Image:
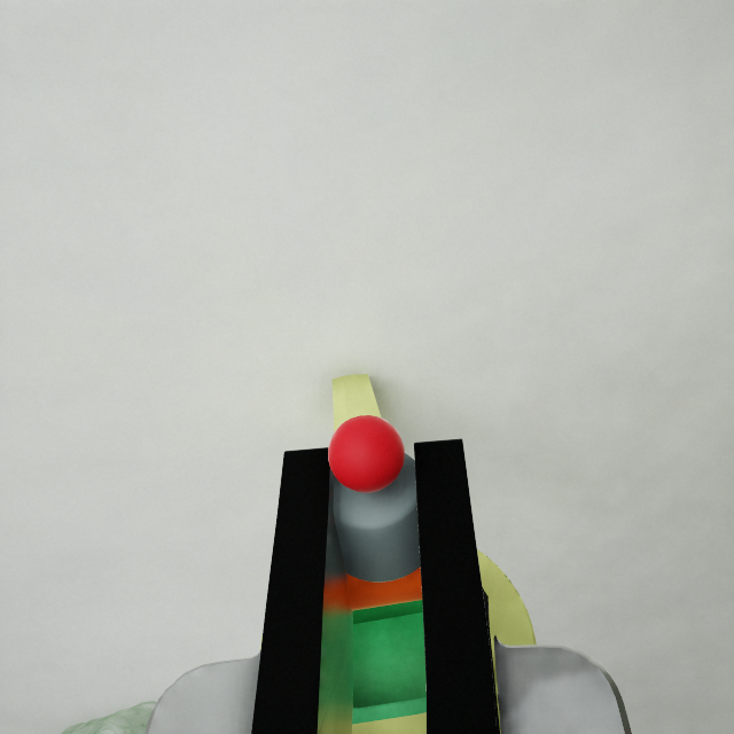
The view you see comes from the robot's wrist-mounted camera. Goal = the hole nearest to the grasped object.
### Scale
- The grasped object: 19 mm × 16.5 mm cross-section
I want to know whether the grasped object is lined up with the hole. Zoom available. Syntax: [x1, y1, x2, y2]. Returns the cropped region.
[200, 314, 620, 734]
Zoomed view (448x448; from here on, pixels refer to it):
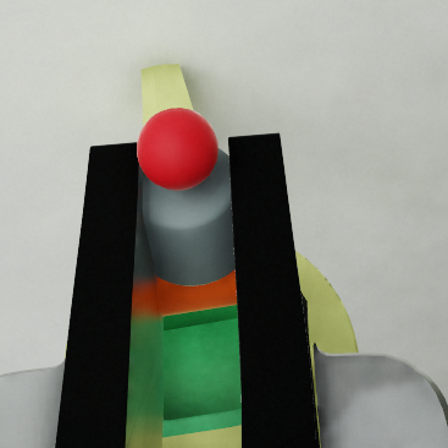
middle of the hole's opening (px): x=209, y=346
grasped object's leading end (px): x=200, y=265
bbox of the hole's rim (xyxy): [132, 277, 296, 425]
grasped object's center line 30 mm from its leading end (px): x=172, y=125
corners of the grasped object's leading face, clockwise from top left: x=137, y=231, x=252, y=212, x=272, y=304, x=142, y=325
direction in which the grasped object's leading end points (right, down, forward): [0.13, 0.75, 0.65]
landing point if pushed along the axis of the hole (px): x=208, y=344
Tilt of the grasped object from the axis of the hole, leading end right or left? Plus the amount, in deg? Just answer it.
right, 3 degrees
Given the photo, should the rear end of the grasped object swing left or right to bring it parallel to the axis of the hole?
right
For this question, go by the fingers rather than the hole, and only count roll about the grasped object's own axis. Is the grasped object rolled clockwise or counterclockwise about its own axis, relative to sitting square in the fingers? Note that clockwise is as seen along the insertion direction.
counterclockwise
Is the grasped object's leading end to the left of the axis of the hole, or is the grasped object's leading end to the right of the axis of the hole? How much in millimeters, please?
left, 0.1 mm
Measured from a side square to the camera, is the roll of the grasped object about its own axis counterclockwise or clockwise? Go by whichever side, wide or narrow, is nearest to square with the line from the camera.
clockwise
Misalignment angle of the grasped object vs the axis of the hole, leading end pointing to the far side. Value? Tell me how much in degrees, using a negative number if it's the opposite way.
0
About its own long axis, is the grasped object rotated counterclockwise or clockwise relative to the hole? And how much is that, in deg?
clockwise, 2 degrees
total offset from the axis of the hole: 0.4 mm
